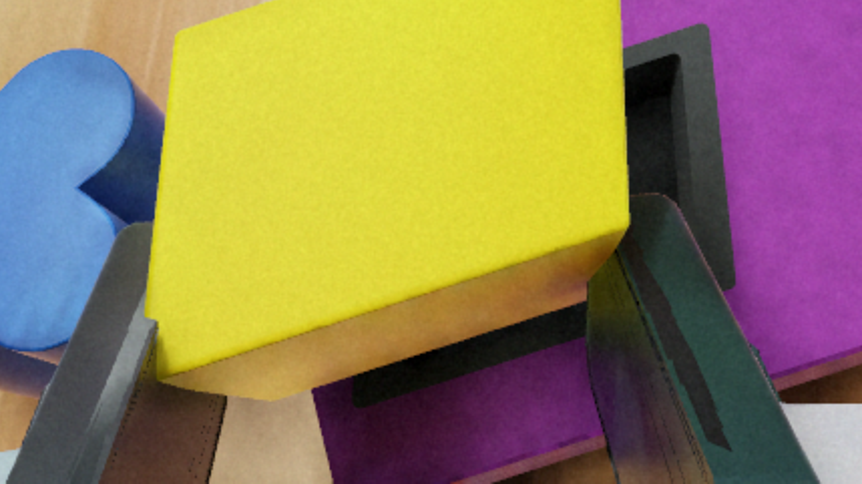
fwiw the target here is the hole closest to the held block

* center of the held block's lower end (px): (430,227)
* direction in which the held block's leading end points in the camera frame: [0.12, 0.30, 0.95]
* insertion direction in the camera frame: [0.15, 0.41, 0.90]
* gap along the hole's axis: 8.4 mm
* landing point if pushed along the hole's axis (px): (438,247)
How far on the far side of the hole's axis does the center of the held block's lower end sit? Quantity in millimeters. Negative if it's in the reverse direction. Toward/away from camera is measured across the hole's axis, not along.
-2.9
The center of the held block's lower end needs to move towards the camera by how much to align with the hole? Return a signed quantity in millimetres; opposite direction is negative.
-2.9
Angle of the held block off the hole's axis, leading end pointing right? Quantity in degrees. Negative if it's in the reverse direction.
-1
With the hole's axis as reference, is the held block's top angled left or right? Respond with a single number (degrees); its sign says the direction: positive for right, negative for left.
1
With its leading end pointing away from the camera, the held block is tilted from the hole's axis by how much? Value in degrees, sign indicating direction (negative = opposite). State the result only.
7
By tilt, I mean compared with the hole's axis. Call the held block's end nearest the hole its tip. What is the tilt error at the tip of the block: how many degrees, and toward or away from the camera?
7° away from the camera
